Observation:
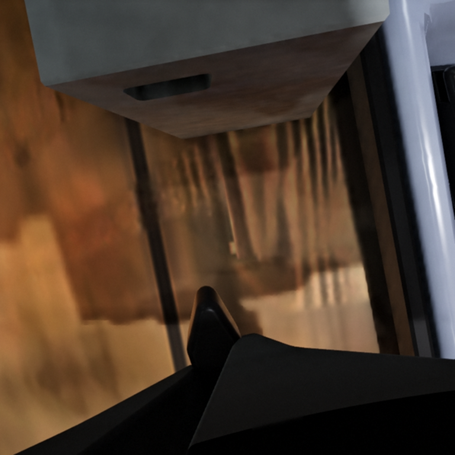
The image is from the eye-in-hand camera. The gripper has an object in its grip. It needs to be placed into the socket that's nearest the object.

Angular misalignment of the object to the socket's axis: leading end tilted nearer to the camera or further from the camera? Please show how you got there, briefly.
If it were straight, the object would be seen about 105° from end-on
It's seen about 112° from end-on
Its rear end leans 112 - 105 = 7° further from the camera, so its leading end points nearer to the camera
Answer: Nearer

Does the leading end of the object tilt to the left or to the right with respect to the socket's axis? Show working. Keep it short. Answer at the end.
Leading end at (203, 291)
10 mm back along its center line: (216, 346)
If it were straight, that would be at (213, 350)
The difference has a component of 3.6 px to the right
At about 6.16 px/mm, that's 3.6 / 6.16 = 0.6 mm
Its rear end leans asin(0.6 / 10) = 3° that way, so its leading end points to the left
Answer: Left

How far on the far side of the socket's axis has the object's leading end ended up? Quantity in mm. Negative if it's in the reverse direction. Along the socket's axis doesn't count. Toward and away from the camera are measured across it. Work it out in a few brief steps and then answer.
Leading end at (203, 291), socket at (172, 88)
Gap along the axis ≈ 32.4 mm
Pushed straight in, it lands at (168, 82)
Its miss has a component of 6.5 px nearer to the camera
Scale that way ≈ 1.57 px/mm
Offset = 6.5 / 1.57 = 4.1 mm
Answer: -4.1

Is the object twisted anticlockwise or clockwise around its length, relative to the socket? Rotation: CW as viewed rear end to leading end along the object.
Clockwise
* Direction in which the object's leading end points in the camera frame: [-0.20, -0.95, -0.25]
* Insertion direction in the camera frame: [-0.15, -0.98, -0.12]
